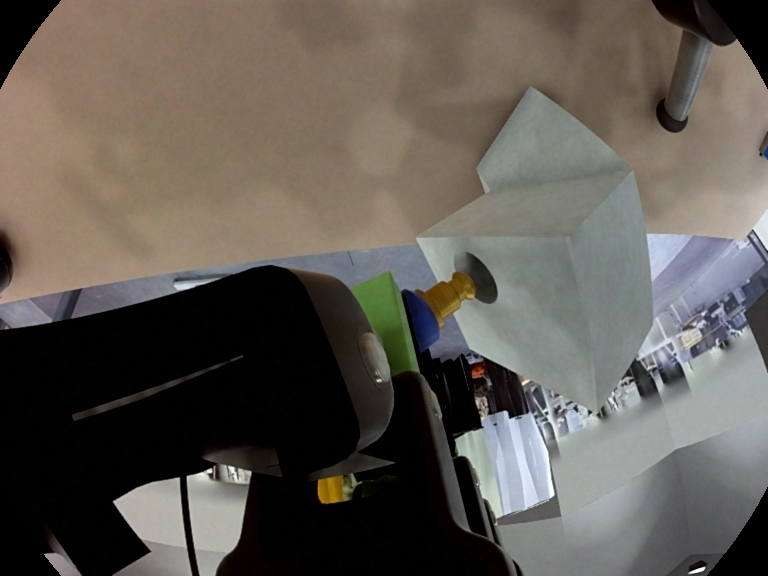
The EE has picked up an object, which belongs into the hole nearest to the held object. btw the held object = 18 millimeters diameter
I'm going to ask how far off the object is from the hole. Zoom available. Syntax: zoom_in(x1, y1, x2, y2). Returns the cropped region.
zoom_in(400, 200, 540, 340)
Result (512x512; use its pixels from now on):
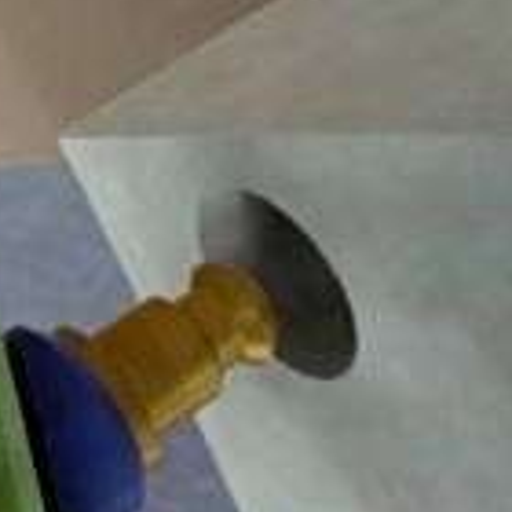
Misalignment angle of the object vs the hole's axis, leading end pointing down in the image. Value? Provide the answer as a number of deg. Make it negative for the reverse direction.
+2
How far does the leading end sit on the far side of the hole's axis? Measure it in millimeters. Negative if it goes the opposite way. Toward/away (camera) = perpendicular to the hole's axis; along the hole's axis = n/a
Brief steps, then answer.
Leading end at (248, 302), hole at (273, 285)
Gap along the axis ≈ 4.0 mm
Pushed straight in, it lands at (281, 277)
Its miss has a component of 11.6 px toward the camera
Scale that way ≈ 5.5 px/mm
Offset = 11.6 / 5.5 = 2.1 mm
So: -2.1
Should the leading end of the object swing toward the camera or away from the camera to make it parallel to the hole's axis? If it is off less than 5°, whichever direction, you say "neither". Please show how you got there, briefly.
If it were straight, the object would be seen about 63° from end-on
It's seen about 64° from end-on
Its back end leans 64 - 63 = 1° away from the camera, so its leading end points toward the camera
So: neither
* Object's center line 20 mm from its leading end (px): (58, 433)
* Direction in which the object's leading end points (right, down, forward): [0.83, -0.52, 0.21]
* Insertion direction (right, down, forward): [0.81, -0.54, 0.23]
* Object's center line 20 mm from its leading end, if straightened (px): (64, 440)
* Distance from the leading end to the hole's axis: 2.1 mm
